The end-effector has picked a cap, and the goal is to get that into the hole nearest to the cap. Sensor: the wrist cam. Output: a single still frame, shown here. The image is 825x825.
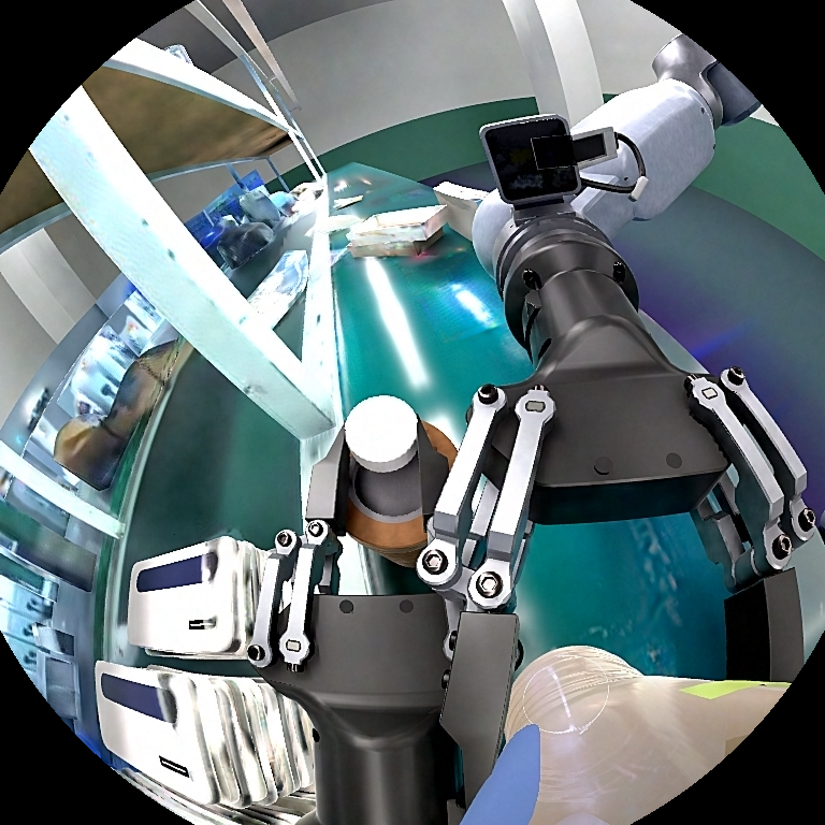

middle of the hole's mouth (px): [393, 475]
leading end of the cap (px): [384, 439]
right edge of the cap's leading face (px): [419, 434]
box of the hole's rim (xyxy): [352, 439, 435, 516]
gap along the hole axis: 4.1 mm
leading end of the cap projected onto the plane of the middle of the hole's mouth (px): [384, 443]
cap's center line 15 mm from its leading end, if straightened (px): [382, 425]
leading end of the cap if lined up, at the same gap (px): [393, 472]

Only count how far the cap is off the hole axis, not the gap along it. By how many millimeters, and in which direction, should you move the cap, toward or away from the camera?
19.4 mm toward the camera

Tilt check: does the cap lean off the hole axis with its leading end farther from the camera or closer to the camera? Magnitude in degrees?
farther, 2.9°

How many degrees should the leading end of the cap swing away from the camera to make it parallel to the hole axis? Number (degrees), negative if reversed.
-2.9

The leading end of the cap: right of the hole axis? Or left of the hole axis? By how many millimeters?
left, 2.6 mm

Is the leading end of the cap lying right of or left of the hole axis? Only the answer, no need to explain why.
left

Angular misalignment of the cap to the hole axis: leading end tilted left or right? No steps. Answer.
right

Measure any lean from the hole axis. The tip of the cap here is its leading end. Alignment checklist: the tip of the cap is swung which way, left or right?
right
